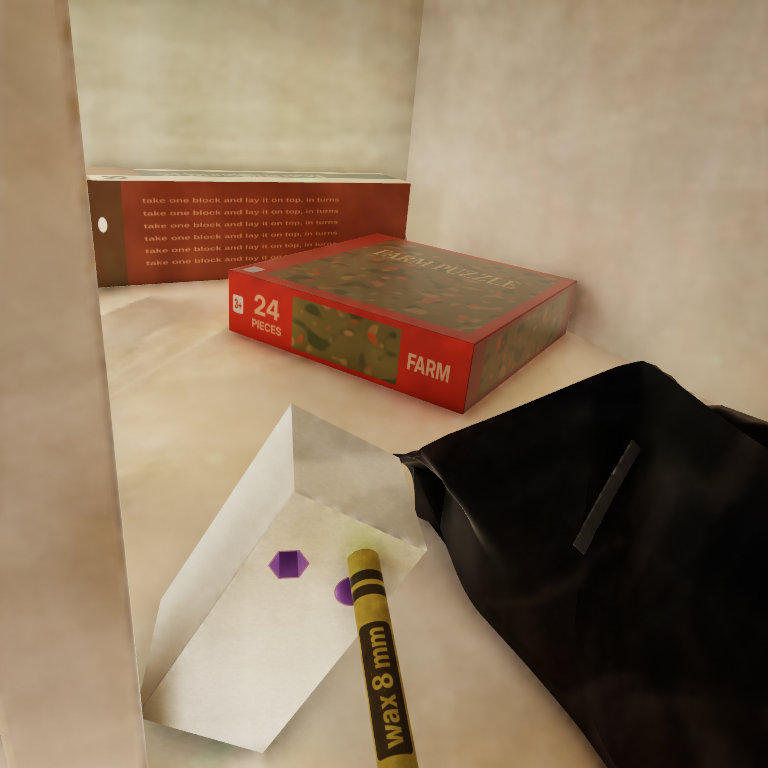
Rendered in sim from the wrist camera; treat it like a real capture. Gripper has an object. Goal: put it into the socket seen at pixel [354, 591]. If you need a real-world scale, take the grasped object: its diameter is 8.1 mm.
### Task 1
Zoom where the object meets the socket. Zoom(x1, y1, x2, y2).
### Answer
zoom(240, 430, 490, 680)
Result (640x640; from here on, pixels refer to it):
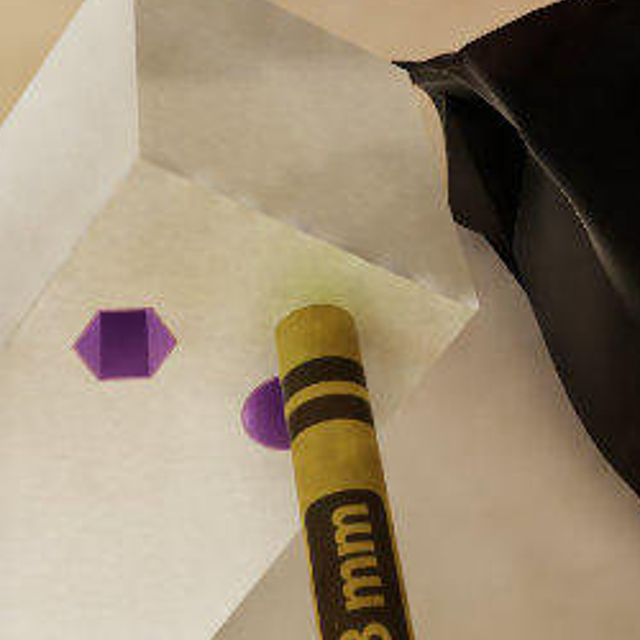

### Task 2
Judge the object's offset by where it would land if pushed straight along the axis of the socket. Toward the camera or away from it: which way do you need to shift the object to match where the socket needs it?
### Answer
Away

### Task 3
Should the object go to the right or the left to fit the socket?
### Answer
It should go to the left.

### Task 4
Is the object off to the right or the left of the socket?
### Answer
It's off to the right.

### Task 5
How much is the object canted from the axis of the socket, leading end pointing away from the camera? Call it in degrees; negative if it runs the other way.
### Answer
-15

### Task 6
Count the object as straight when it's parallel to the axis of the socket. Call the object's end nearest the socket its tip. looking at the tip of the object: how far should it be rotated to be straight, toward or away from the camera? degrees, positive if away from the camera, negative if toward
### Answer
+15°
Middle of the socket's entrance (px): (292, 412)
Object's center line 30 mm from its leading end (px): (364, 625)
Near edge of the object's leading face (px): (310, 302)
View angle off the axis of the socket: 44°
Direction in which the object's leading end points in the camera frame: [-0.17, -0.65, 0.74]
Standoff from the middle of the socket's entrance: 3.9 mm
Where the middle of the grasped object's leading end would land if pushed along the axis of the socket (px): (309, 300)
